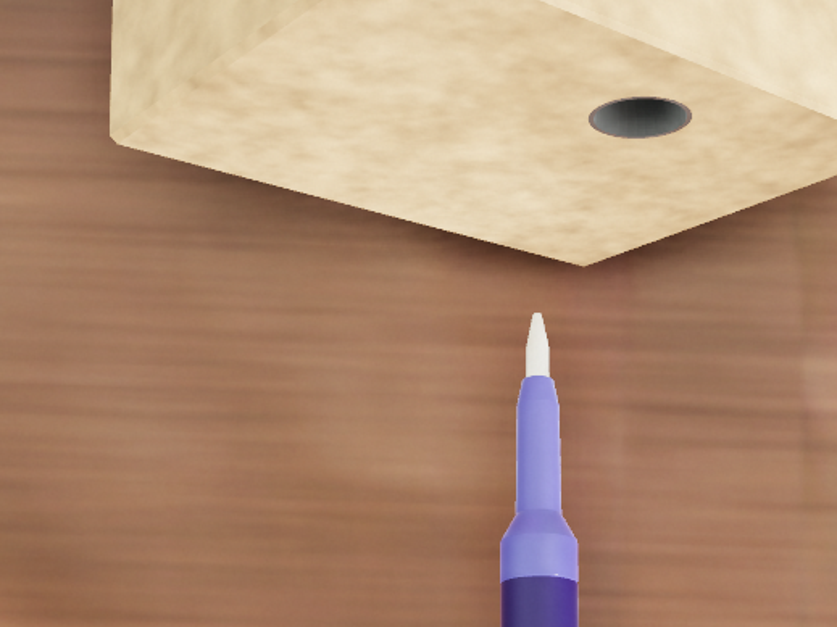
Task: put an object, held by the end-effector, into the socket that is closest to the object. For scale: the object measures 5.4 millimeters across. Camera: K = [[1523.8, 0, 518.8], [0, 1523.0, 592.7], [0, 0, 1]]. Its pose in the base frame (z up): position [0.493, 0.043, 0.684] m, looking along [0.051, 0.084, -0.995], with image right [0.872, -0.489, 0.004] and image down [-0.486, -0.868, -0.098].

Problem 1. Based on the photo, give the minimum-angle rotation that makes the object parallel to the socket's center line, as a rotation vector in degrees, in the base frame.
[6, -4, 0]
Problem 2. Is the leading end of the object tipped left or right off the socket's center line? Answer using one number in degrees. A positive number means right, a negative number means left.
0
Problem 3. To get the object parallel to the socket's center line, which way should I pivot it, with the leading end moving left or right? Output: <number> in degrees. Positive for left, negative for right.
0
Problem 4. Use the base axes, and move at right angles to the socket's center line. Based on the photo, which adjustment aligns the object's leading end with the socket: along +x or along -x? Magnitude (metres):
+x, 0.0071 m
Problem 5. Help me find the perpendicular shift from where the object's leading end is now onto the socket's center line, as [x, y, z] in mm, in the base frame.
[7.1, -3.9, -5.8]
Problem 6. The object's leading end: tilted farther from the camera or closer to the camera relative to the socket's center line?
Farther
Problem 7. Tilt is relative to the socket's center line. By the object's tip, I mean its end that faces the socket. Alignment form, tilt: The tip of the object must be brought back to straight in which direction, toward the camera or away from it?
The tip must be brought back 7° toward the camera.
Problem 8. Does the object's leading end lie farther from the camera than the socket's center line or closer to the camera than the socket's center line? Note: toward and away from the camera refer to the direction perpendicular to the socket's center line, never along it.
Closer
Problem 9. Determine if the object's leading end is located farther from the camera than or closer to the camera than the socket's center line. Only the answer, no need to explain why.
Closer
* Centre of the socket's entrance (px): (640, 118)
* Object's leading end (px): (537, 314)
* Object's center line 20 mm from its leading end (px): (539, 584)
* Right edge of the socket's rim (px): (687, 117)
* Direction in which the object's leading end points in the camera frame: [0.00, -0.97, 0.22]
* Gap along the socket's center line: 0.0171 m
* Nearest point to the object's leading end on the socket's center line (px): (642, 335)
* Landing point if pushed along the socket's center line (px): (536, 86)
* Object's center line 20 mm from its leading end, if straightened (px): (538, 590)
